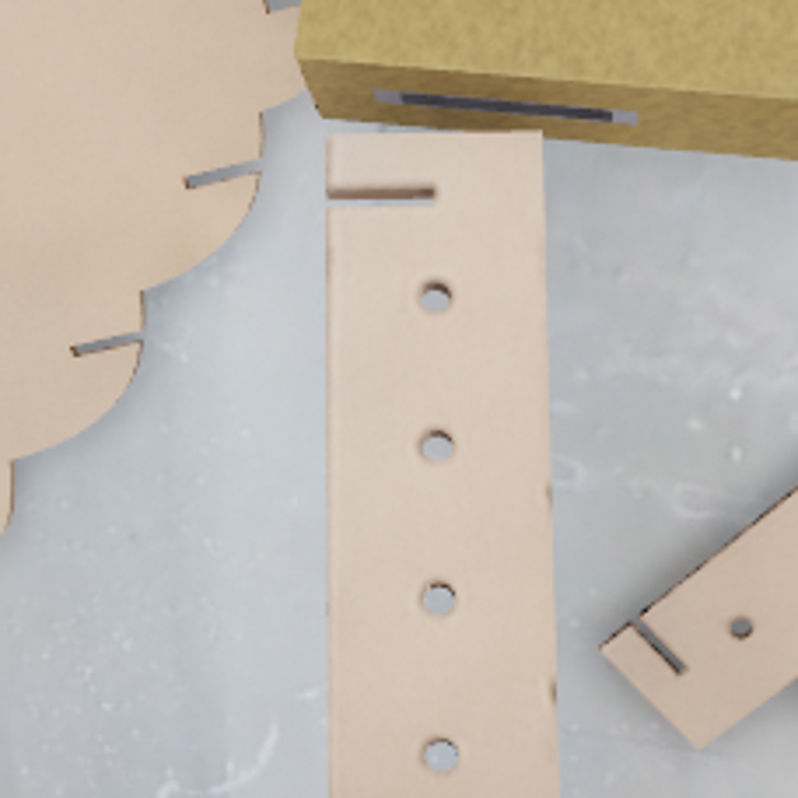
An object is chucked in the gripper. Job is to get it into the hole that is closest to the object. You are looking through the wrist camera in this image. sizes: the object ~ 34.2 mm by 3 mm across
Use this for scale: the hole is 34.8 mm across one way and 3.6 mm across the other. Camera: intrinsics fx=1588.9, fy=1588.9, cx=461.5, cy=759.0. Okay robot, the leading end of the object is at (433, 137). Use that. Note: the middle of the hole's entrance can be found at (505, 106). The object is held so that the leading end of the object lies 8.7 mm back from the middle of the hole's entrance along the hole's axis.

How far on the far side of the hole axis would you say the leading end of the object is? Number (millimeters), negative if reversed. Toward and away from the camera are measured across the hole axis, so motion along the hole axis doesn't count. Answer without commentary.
-4
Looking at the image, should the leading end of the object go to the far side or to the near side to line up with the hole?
far side
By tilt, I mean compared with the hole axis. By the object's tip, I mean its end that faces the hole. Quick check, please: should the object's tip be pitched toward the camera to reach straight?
Yes
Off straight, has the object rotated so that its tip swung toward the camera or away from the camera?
Away from the camera
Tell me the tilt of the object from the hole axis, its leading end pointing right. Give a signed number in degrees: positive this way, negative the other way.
-9
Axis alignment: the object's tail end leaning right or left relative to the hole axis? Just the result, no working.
right
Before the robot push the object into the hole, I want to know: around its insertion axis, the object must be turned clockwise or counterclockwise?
Counterclockwise
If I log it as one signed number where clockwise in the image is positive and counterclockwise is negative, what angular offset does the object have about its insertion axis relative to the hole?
6°
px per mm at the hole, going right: 6.2
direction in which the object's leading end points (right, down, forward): [-0.02, -0.99, 0.15]
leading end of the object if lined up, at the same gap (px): (497, 158)
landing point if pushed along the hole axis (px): (441, 85)
